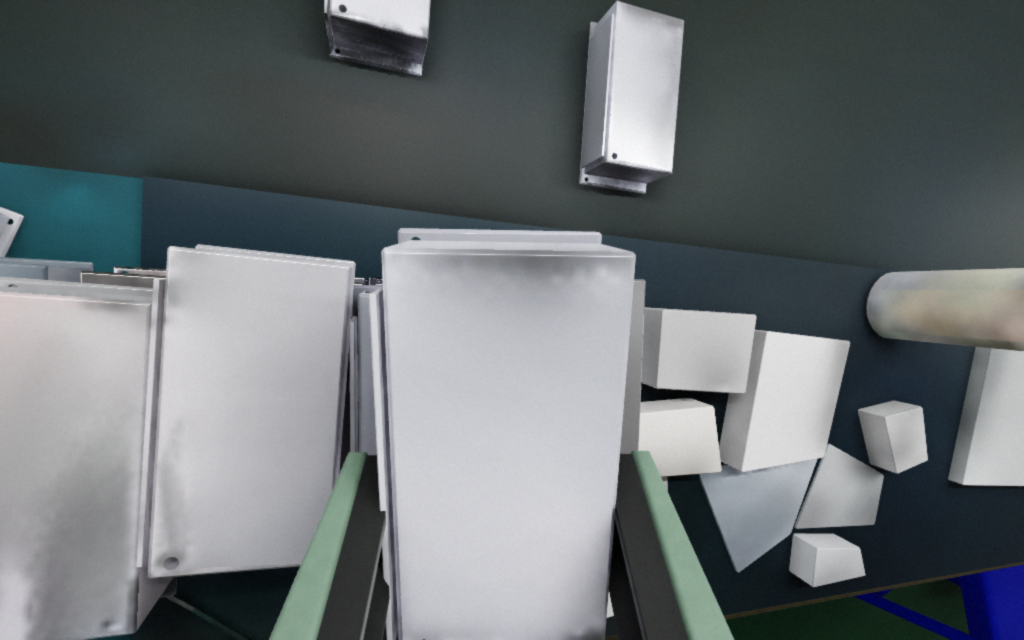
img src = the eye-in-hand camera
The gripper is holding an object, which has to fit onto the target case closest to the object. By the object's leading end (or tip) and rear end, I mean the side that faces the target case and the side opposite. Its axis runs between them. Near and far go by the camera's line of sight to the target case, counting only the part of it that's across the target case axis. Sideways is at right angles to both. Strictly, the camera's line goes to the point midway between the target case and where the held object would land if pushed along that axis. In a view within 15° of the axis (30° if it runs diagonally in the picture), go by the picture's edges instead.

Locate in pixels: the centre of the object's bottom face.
(498, 423)
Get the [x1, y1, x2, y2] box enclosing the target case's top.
[347, 293, 507, 590]
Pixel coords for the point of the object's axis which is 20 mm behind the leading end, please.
(499, 459)
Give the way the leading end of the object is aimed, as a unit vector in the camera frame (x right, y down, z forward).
[-0.05, -0.22, 0.97]
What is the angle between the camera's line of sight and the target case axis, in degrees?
19.8
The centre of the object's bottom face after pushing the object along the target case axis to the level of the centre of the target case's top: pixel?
(474, 398)
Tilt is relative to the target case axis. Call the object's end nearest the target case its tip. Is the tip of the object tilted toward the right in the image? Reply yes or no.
yes
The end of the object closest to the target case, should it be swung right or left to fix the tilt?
It should be swung left.
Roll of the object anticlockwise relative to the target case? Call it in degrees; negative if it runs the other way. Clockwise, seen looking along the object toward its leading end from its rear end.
1.3
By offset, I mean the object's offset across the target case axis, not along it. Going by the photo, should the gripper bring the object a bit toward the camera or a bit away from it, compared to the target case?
A bit away from the camera, 4 mm.
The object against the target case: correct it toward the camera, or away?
away
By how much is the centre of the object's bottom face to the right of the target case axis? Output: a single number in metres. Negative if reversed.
0.020
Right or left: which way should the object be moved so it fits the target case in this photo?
left
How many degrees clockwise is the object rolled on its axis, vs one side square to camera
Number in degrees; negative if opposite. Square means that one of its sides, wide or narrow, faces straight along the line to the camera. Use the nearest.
2.6
